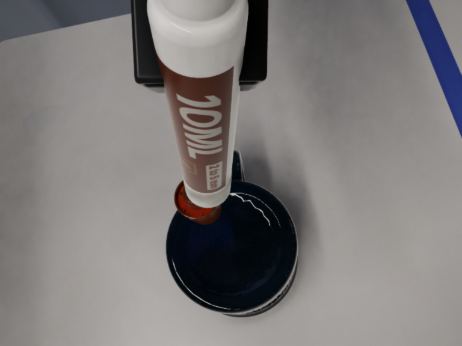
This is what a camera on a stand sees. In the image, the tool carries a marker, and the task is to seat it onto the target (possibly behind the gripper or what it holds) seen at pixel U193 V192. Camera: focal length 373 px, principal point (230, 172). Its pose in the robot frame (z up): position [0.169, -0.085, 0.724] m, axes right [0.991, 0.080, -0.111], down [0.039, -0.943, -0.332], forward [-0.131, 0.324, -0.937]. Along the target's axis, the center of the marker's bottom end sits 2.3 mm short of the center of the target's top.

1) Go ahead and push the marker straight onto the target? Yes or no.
No. Tilt the marker's back end 8.5 degrees left and 2.8 degrees toward the bottom of the picture, pivoting on its lower end. Move the marker 0.0061 m left and 0.0016 m toward the bottom of the picture. Then push it straight on.

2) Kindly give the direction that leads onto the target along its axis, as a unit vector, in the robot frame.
[0.00, 0.00, -1.00]

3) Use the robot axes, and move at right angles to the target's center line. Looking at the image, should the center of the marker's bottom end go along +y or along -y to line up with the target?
-y

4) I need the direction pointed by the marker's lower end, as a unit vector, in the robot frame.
[-0.14, -0.06, -0.99]

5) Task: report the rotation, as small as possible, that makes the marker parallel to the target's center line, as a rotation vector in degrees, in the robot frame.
[3, -8, 0]

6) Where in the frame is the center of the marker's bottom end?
(207, 186)

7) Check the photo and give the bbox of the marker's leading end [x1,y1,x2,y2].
[185, 165, 230, 208]

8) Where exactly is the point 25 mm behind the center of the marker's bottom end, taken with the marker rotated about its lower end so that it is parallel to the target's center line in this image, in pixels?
(195, 164)

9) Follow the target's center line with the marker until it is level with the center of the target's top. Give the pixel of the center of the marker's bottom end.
(208, 188)

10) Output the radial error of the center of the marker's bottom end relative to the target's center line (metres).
0.0063
